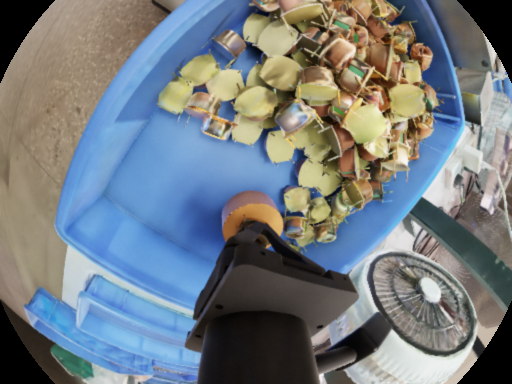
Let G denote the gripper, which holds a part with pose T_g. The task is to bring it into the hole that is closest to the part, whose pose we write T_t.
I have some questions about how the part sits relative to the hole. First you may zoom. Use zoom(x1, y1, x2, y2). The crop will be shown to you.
zoom(200, 190, 300, 290)
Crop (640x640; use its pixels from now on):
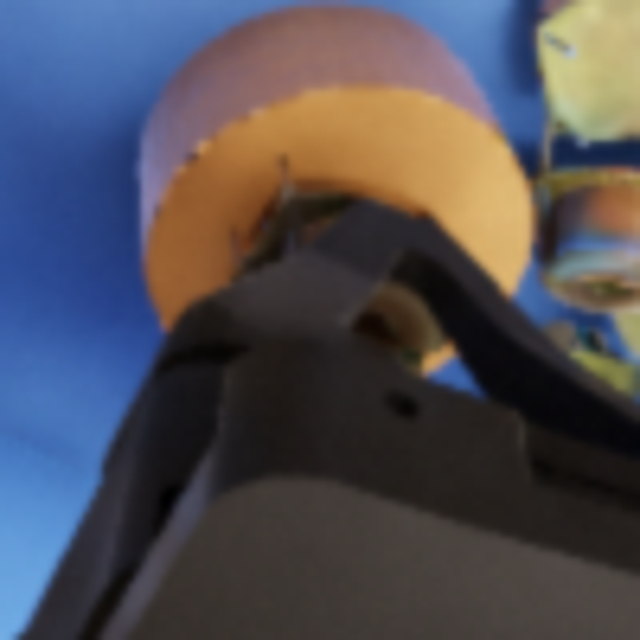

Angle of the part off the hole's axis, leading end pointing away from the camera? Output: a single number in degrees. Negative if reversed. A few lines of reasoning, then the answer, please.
If it were straight, the part would be seen about 37° from end-on
It's seen about 37° from end-on
Its tail end leans 37 - 37 = 0°
Final answer: 0

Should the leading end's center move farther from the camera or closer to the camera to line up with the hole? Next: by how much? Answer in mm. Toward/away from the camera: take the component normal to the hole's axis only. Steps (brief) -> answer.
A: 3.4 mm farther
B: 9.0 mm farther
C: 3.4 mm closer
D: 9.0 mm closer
Leading end at [334, 225], hole at [343, 259]
Gap along the axis ≈ 2.0 mm
Pushed straight in, it lands at [332, 217]
Its miss has a component of 43.3 px closer to the camera
Scale that way ≈ 4.79 px/mm
Offset = 43.3 / 4.79 = 9.0 mm
Final answer: B
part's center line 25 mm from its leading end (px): [359, 325]
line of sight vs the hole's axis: 39 degrees
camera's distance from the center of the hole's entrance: 20.4 cm
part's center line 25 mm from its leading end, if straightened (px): [362, 325]
